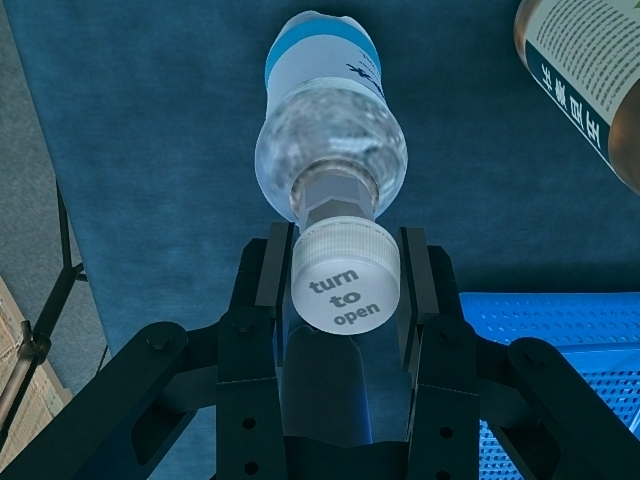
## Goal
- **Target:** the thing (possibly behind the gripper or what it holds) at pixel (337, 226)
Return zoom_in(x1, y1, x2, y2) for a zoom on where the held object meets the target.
zoom_in(230, 60, 480, 310)
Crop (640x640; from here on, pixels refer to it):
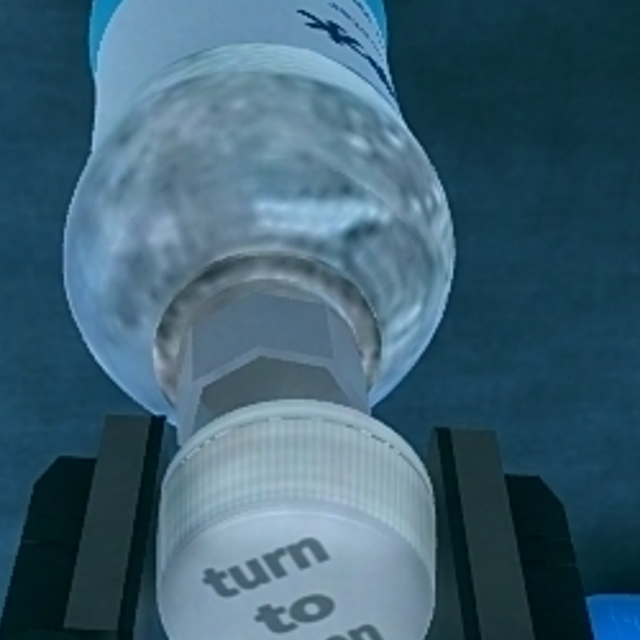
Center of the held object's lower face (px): [296, 510]
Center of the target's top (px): [275, 426]
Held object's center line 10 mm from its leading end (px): [295, 568]
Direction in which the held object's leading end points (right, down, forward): [0.04, -0.60, 0.80]
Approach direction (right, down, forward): [-0.03, -0.59, 0.80]
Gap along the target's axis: 0.0284 m
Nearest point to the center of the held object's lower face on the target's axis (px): [288, 567]
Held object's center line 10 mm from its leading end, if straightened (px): [302, 568]
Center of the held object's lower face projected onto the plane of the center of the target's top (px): [281, 373]
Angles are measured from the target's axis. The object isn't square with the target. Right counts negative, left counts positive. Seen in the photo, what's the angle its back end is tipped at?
4.2°
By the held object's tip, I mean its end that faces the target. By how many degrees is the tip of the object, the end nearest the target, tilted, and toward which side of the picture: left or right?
4.2° to the right
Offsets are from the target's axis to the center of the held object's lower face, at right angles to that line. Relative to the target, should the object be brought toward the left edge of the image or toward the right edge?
It should be brought toward the left edge.
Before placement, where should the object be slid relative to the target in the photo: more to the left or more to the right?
It should be slid more to the left.
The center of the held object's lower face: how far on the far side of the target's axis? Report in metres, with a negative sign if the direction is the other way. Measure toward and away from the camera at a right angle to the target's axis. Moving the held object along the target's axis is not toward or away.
-0.0082
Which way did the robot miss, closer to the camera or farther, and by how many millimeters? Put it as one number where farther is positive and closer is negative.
-8.2 mm
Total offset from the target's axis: 0.0084 m
